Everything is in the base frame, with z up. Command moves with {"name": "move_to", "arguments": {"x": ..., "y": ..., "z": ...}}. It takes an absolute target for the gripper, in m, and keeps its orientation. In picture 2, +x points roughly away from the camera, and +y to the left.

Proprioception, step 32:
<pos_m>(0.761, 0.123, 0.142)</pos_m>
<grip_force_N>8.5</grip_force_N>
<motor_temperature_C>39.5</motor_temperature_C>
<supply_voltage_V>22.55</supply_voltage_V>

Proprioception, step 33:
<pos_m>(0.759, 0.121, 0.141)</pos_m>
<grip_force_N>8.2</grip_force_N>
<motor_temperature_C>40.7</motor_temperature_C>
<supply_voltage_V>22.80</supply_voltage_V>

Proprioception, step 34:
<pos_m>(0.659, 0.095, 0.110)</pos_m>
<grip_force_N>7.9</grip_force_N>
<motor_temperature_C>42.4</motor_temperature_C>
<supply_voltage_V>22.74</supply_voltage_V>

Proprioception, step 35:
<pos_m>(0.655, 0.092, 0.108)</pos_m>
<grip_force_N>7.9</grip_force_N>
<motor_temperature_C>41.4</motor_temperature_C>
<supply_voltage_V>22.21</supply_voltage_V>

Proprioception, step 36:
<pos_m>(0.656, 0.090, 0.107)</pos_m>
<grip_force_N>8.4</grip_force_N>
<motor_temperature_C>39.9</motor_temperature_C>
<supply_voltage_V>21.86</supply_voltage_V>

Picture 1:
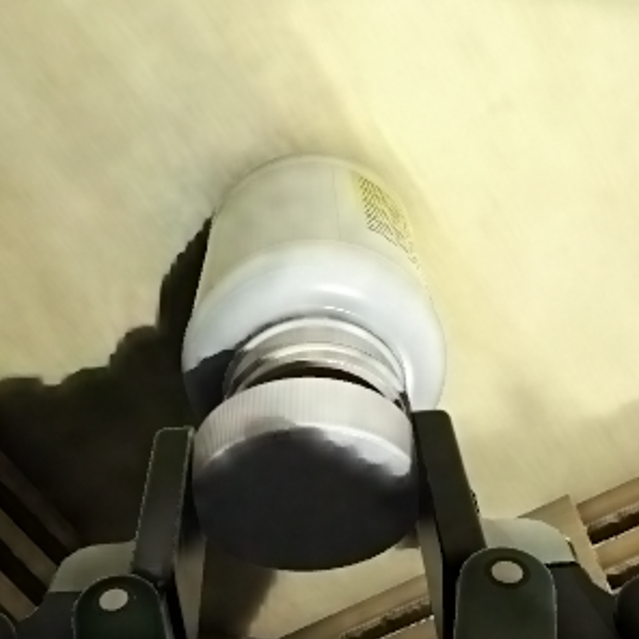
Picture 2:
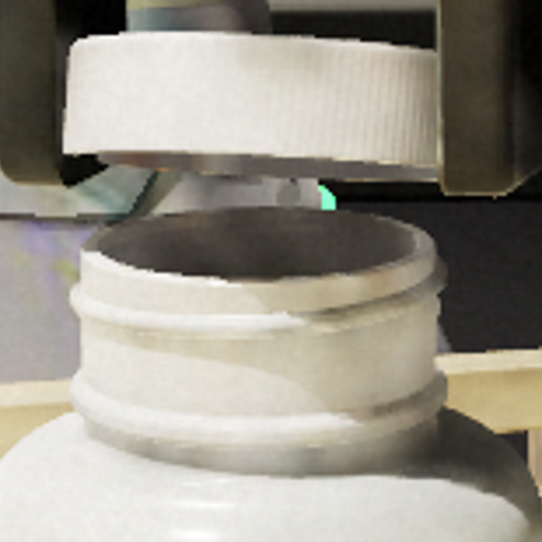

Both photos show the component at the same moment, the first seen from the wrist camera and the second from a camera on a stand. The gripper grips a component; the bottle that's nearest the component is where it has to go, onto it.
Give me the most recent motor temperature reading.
39.9 C
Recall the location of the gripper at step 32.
(0.761, 0.123, 0.142)
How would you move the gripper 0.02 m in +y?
{"name": "move_to", "arguments": {"x": 0.656, "y": 0.110, "z": 0.107}}
